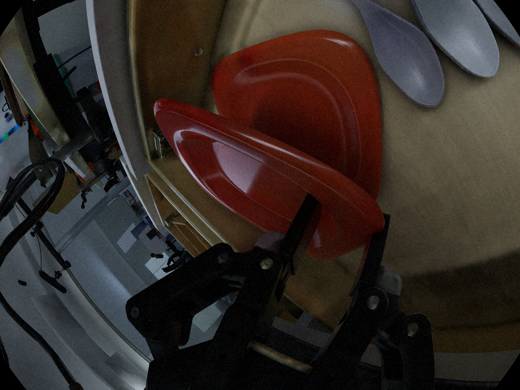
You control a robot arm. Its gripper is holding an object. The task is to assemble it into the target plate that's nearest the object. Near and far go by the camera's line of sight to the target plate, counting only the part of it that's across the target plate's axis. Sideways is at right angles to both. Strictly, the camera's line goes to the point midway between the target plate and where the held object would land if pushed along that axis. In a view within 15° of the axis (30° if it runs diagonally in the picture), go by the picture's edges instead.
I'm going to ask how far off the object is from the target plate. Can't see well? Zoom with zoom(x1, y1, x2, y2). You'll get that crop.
zoom(220, 10, 490, 280)
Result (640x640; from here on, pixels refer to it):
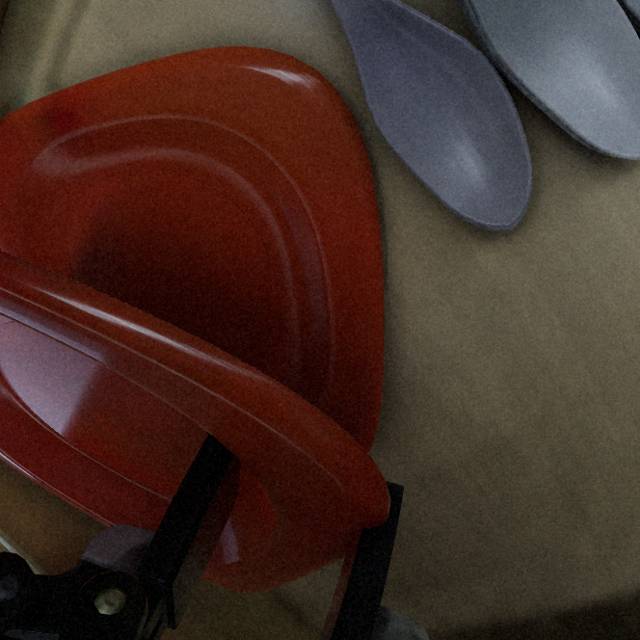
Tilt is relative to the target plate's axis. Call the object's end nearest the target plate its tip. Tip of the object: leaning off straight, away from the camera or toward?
Toward
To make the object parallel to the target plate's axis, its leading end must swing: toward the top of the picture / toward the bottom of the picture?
down
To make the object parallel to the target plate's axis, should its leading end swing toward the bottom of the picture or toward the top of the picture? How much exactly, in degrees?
down, 10 degrees
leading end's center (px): (103, 416)
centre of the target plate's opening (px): (154, 298)
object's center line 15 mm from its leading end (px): (76, 455)
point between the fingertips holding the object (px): (301, 484)
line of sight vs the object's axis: 70 degrees
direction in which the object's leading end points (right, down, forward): [0.54, -0.79, 0.31]
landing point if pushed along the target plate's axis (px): (181, 337)
